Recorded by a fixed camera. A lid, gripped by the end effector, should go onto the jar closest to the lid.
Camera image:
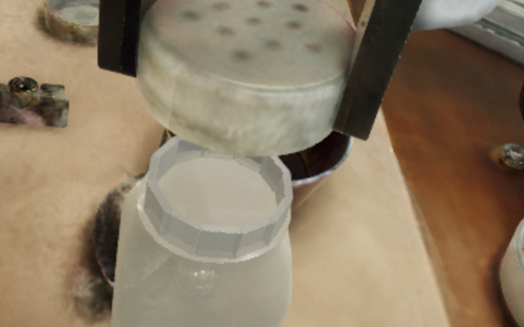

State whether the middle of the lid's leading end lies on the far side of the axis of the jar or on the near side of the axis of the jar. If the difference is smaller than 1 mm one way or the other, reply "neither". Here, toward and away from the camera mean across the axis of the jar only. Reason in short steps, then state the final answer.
Bottom at (241, 89), jar at (222, 176)
Gap along the axis ≈ 31.9 mm
Pushed straight on, it lands at (215, 199)
Its miss has a component of 23.9 px to the near side
Scale that way ≈ 3.03 px/mm
Offset = 23.9 / 3.03 = 7.9 mm
Answer: near side

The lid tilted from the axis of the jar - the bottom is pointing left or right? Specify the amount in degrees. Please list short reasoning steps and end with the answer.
Bottom at (241, 89)
10 mm back along its center line: (250, 48)
If it were straight, that would be at (251, 47)
The difference has a component of 0.8 px left
At about 5.3 px/mm, that's 0.8 / 5.3 = 0.2 mm
Its tail end leans asin(0.2 / 10) = 1° that way, so its bottom points right
Answer: 1° right

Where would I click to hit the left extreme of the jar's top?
(148, 160)

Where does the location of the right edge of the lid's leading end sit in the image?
(340, 111)

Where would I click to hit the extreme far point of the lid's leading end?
(253, 37)

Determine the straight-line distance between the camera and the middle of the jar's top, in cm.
14.7 cm

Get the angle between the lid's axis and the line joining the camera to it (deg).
54

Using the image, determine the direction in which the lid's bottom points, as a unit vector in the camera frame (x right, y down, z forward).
[-0.23, 0.77, 0.59]

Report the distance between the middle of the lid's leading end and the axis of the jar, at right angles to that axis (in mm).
7.9
